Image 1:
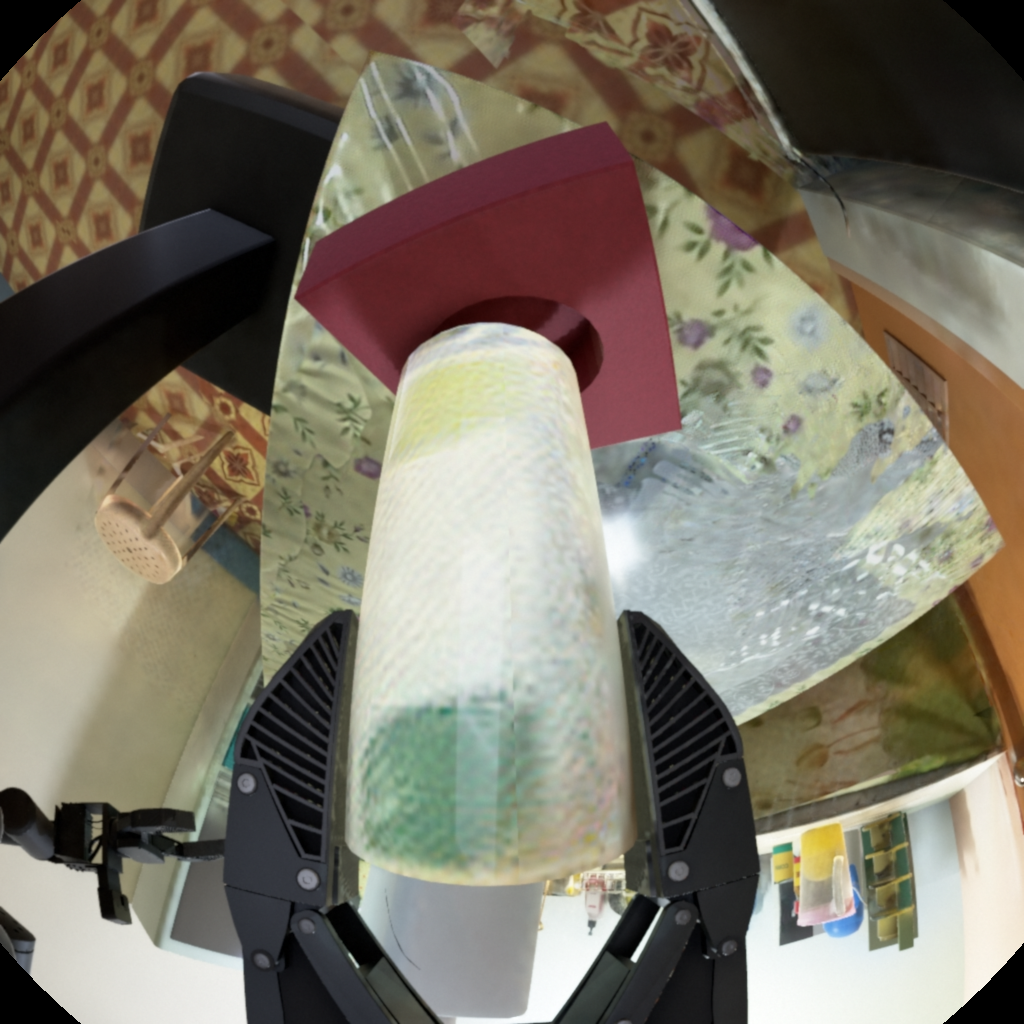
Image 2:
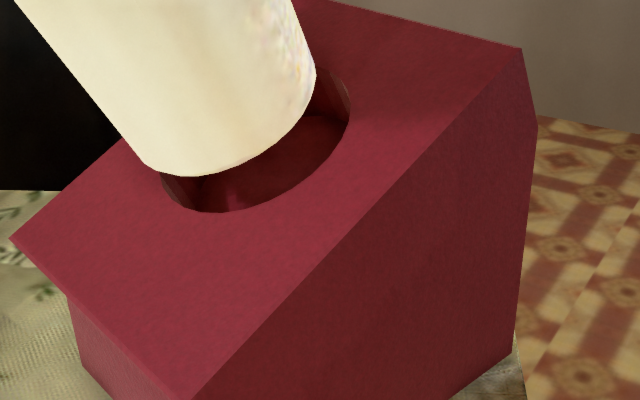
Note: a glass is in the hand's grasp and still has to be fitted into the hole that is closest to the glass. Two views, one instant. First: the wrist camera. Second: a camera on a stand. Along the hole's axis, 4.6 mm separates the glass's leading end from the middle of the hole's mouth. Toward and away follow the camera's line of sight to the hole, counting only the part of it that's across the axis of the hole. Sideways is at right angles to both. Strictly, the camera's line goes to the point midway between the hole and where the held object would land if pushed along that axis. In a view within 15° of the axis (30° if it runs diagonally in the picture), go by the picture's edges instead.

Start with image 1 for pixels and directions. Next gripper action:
Move the glass 8 mm right and 3 mm towards the camera. Then push it straight in.
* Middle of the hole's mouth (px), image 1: (514, 364)
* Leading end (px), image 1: (488, 381)
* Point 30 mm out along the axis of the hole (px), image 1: (519, 442)
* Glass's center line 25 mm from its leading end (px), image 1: (487, 447)
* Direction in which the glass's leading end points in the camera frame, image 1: [-0.02, -0.91, 0.41]
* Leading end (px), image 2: (228, 111)
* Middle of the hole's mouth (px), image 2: (252, 132)
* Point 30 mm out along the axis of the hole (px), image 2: (203, 48)
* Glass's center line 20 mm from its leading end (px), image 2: (195, 54)
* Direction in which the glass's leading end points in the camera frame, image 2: [0.35, 0.67, 0.66]
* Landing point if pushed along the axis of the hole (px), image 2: (234, 122)
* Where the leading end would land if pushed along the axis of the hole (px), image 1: (488, 371)
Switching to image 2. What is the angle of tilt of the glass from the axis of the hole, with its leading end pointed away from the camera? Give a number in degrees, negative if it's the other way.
-2
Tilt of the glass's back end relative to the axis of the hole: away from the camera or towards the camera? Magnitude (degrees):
2° away
